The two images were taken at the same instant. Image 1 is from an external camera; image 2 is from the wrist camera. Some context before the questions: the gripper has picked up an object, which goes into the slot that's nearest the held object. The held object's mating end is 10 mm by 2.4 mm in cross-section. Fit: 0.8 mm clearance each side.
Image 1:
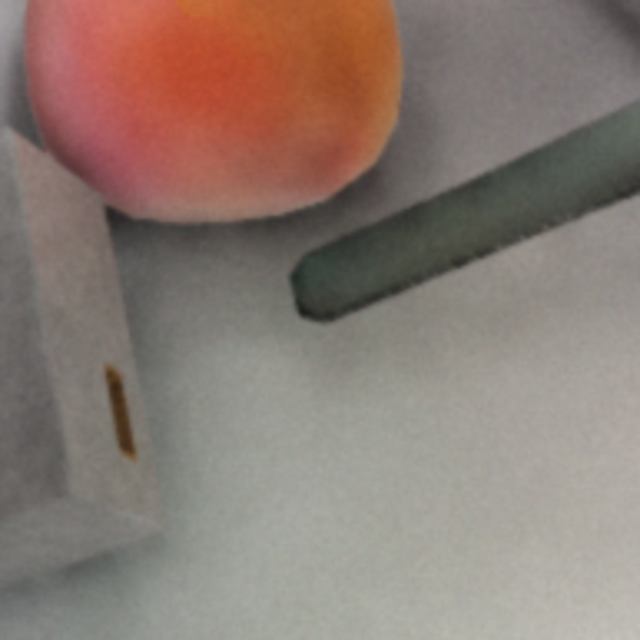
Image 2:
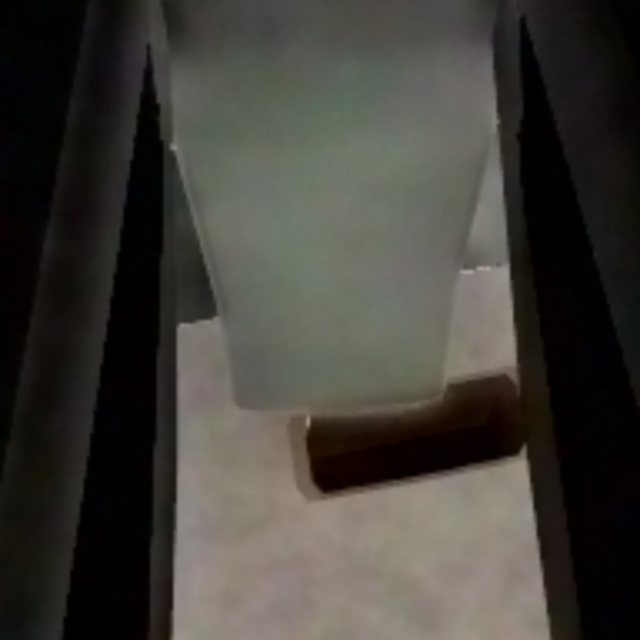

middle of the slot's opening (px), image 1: (120, 411)
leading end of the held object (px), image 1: (296, 296)
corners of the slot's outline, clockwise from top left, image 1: (104, 367), (120, 376), (135, 456), (119, 449)
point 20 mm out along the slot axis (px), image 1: (254, 358)
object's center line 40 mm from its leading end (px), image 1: (611, 156)
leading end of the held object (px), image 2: (337, 387)
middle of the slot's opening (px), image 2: (415, 433)
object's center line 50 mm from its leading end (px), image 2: (334, 164)
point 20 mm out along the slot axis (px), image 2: (433, 371)
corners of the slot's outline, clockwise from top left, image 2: (301, 412), (514, 371), (529, 454), (314, 496)
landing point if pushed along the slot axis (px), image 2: (323, 472)
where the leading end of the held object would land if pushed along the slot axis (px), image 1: (109, 374)

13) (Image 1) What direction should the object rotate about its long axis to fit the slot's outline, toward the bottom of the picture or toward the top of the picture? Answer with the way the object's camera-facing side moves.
down

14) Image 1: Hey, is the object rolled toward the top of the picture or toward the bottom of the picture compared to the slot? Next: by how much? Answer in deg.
up, 7 degrees

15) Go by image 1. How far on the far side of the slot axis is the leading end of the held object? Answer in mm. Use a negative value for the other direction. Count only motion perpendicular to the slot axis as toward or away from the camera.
1.4

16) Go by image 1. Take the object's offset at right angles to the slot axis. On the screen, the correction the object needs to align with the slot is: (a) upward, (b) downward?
(b) downward

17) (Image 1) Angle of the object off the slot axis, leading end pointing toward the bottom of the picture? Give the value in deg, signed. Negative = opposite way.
1

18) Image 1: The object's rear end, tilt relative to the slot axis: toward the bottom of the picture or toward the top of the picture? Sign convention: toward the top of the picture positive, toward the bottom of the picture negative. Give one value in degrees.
1

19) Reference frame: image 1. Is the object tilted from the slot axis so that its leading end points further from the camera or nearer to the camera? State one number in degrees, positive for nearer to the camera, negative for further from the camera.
1
